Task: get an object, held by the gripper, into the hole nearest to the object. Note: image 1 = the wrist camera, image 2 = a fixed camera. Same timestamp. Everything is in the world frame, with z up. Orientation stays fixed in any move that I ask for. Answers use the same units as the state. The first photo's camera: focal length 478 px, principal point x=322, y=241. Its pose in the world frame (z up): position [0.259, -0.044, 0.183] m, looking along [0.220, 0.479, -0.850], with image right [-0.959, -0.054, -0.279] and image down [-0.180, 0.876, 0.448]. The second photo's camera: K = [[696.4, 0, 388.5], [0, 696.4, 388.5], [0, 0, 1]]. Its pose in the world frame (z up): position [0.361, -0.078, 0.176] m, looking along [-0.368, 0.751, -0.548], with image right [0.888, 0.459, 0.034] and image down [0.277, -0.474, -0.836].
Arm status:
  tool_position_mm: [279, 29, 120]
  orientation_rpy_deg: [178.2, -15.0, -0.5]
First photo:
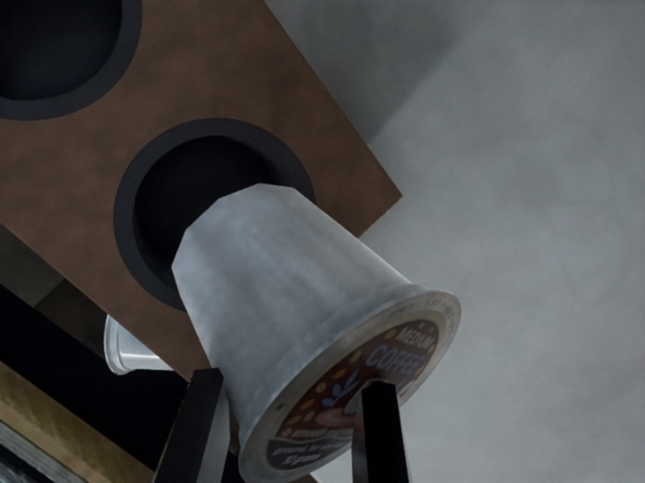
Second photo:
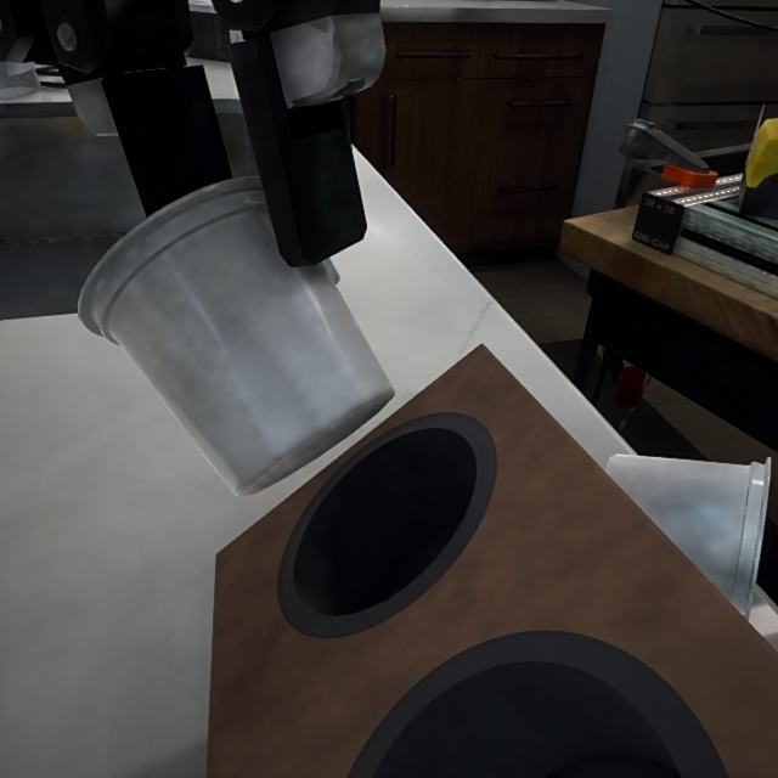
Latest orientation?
[178.2, -15.0, -0.5]
